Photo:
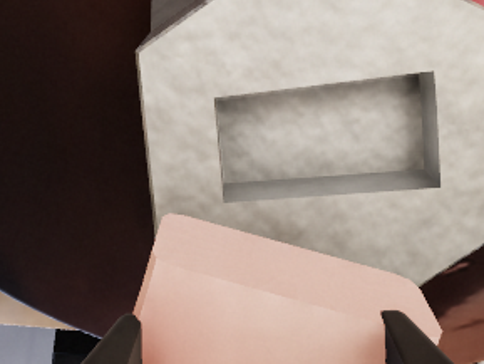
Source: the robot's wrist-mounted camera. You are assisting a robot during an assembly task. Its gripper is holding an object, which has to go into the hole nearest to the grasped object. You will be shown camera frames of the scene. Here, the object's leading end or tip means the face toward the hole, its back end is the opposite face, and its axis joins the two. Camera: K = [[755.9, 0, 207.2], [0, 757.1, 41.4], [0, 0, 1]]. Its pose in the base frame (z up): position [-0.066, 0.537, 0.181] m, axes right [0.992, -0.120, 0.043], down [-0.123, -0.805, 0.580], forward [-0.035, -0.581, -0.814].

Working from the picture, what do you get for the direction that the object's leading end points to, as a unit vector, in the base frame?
[0.03, -0.49, -0.87]

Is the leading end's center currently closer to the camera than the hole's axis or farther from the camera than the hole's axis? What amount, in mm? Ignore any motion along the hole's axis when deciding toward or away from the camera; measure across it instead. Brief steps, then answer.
Leading end at [269, 303], hole at [327, 139]
Gap along the axis ≈ 24.7 mm
Pushed straight in, it lands at [261, 240]
Its miss has a component of 79.3 px farther from the camera
Scale that way ≈ 5.29 px/mm
Offset = 79.3 / 5.29 = 15.0 mm
=> 15.0 mm farther

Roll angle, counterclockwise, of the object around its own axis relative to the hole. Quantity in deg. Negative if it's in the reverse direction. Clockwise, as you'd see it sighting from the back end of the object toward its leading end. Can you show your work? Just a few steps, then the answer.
Across its leading end, its midline runs from [151, 266] to [388, 340]
Matched to the hole, that would run from [146, 312] to [395, 295]
So it's rolled about 22° clockwise
=> -22

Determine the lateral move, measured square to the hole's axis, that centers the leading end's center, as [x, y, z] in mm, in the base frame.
[14.2, 15.4, -8.3]

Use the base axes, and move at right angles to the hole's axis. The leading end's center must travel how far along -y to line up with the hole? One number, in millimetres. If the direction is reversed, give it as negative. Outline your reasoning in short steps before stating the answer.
Move right ≈ 16.9 mm, along [0.99, 0.14, -0.08]
Move farther from the camera ≈ -15.0 mm, along [0.16, -0.87, 0.47]
y: 16.9 × 0.14 + -15.0 × -0.87 = 15.4 mm
=> -15.4

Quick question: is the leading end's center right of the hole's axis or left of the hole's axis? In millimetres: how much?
16.9 mm left

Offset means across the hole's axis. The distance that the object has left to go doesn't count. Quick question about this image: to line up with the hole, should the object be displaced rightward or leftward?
It should be displaced rightward.

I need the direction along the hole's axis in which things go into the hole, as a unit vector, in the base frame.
[0.00, -0.47, -0.88]

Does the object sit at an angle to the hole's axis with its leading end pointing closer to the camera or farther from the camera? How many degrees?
1 deg farther

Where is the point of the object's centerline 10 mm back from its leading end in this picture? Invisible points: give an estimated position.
[272, 336]

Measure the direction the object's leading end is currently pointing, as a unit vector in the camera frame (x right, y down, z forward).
[0.05, -0.11, 0.99]

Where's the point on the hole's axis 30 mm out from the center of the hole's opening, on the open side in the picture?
[357, 193]
